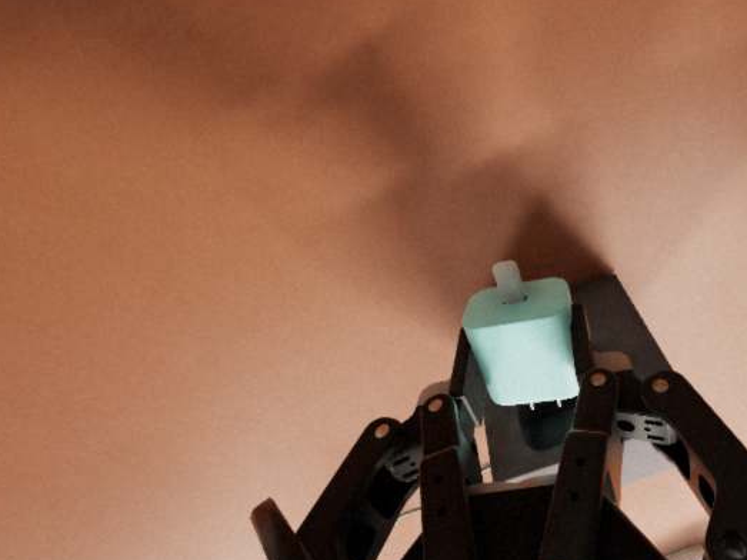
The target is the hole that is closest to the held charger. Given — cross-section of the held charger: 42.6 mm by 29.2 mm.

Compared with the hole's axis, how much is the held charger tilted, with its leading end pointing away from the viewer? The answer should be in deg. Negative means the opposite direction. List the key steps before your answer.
If it were straight, the held charger would be seen about 34° from end-on
It's seen about 46° from end-on
Its tail end leans 46 - 34 = 12° away from the viewer, so its leading end points toward the viewer
Answer: -12
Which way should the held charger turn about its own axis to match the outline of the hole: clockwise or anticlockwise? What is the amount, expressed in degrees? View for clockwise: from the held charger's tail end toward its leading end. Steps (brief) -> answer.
Across its leading end, its midline runs from [531, 405] to [561, 402]
Matched to the hole, that would run from [531, 408] to [561, 399]
So it's rolled about 15° clockwise
Answer: anticlockwise, 15°
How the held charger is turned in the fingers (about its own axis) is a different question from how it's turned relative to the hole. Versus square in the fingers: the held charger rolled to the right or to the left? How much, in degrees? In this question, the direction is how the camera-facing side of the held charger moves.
left, 3°
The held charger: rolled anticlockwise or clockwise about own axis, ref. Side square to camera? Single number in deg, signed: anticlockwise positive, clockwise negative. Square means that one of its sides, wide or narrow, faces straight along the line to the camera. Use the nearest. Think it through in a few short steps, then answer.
Across its leading end, its midline runs from [531, 405] to [561, 402]
Square to the camera, that would run from [531, 408] to [561, 399]
So it's rolled about 16° clockwise
Answer: -16
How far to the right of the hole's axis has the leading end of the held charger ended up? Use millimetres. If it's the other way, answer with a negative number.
-7.1
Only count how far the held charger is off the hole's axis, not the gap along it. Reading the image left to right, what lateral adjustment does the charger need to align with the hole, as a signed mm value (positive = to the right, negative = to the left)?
+7.1 mm
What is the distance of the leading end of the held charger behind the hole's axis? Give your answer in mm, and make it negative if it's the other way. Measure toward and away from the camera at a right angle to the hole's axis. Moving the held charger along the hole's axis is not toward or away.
-4.3
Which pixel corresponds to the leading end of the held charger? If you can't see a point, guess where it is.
[546, 403]
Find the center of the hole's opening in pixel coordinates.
[564, 410]
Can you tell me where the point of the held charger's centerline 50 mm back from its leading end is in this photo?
[519, 315]
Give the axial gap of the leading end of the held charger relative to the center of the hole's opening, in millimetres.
17.0 mm
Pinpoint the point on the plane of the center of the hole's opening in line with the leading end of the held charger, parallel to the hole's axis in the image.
[554, 422]
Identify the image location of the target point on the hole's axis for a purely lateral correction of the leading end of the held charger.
[557, 390]
